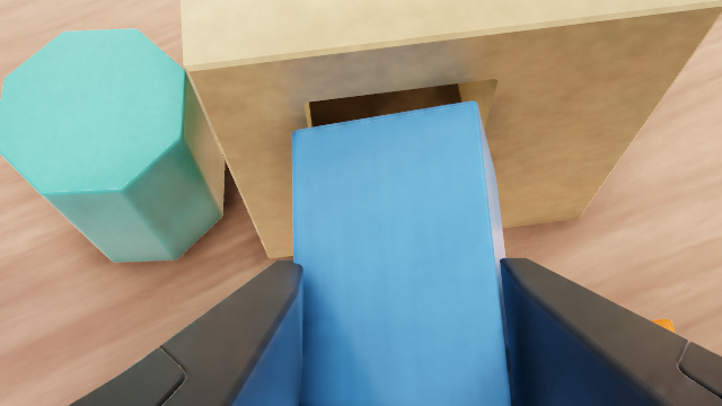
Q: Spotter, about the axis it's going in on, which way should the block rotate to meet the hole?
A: Clockwise

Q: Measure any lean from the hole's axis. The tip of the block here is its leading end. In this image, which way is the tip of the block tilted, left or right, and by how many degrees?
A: Right, 5 degrees

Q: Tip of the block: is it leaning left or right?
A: Right.

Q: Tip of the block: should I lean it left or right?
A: Left.

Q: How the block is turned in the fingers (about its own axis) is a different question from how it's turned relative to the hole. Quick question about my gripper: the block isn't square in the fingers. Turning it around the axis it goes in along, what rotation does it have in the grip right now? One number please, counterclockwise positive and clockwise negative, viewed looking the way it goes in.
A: 16°

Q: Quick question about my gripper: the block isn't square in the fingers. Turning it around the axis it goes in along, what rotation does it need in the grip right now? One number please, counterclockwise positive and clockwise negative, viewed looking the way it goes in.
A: -16°

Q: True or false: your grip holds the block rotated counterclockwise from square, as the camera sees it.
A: True
